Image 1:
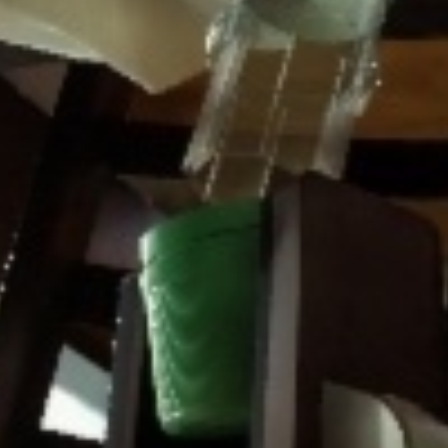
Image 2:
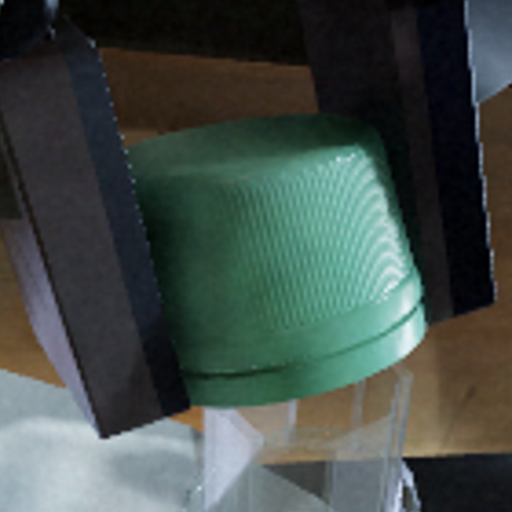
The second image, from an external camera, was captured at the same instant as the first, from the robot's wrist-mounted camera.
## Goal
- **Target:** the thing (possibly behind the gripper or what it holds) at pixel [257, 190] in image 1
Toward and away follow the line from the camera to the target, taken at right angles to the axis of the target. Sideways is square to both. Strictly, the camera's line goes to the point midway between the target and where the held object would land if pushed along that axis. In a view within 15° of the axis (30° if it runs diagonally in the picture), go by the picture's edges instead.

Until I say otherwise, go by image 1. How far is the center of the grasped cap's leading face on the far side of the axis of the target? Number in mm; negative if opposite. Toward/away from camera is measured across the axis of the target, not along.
-3.8
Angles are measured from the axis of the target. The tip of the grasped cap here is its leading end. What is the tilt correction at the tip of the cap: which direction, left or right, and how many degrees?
Right, 23.9°
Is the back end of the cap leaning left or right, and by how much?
Right, 23.9°
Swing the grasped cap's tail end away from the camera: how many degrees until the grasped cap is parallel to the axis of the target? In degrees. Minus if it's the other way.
-5.7
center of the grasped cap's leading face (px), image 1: (240, 230)
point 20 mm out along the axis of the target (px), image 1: (217, 334)
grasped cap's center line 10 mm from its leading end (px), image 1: (252, 310)
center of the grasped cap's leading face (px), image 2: (299, 352)
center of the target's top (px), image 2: (313, 385)
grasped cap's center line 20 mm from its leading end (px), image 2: (245, 168)
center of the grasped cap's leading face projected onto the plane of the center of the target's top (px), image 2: (295, 406)
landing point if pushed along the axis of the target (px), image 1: (255, 176)
